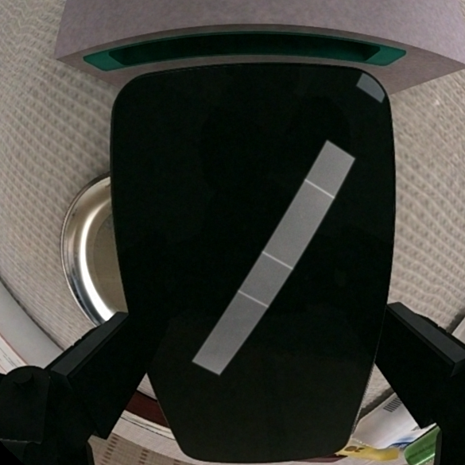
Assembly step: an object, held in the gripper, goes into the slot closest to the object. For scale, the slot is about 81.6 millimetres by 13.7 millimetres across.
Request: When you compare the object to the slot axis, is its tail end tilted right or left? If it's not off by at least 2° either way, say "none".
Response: none
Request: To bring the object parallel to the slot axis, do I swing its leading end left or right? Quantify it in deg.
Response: Right, 1°
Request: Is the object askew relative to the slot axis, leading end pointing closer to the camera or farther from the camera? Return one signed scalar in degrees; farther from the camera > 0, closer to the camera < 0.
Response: 5
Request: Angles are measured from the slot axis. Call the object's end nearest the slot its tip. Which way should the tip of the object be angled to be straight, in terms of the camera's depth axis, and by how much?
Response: Toward the camera, 5°
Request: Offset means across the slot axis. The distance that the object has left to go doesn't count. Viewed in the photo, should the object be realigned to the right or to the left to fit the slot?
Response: Left
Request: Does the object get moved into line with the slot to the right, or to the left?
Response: left
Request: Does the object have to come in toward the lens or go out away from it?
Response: out
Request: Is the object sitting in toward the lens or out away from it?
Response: in
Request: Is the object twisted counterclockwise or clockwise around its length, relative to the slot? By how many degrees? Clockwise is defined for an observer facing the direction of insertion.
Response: Counterclockwise, 1°
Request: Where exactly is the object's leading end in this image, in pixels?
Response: (249, 66)
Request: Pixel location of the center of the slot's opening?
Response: (243, 44)
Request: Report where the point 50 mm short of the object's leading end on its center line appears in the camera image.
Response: (255, 258)
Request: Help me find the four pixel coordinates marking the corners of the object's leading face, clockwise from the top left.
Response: (128, 74), (371, 66), (360, 76), (139, 83)
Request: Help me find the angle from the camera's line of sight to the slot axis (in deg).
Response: 64°
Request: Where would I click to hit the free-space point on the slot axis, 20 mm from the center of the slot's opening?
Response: (244, 109)
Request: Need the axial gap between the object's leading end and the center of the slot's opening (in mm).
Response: 9.2 mm
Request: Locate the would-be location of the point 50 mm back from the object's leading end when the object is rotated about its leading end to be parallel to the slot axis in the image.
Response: (253, 252)
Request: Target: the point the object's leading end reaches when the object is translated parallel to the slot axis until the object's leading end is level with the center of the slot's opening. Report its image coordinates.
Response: (249, 36)
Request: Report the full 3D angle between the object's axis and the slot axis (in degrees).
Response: 5°
